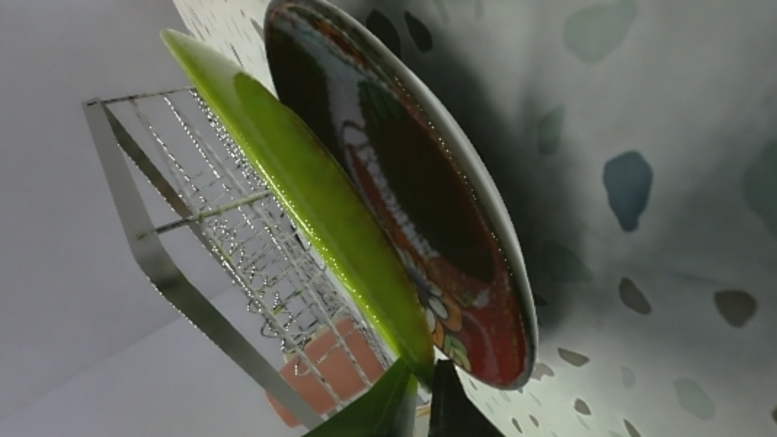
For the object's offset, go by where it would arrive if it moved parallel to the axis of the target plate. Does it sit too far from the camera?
Yes.
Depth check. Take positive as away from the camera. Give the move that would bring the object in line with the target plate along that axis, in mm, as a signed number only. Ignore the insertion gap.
-8
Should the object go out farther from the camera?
No
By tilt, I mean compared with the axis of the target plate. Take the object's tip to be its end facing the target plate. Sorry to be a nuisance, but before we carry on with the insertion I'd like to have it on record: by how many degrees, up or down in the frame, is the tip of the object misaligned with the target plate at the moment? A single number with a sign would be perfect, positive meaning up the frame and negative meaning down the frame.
+3°
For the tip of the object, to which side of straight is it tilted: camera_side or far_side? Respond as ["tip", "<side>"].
["tip", "camera_side"]
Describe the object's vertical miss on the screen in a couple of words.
Too far up
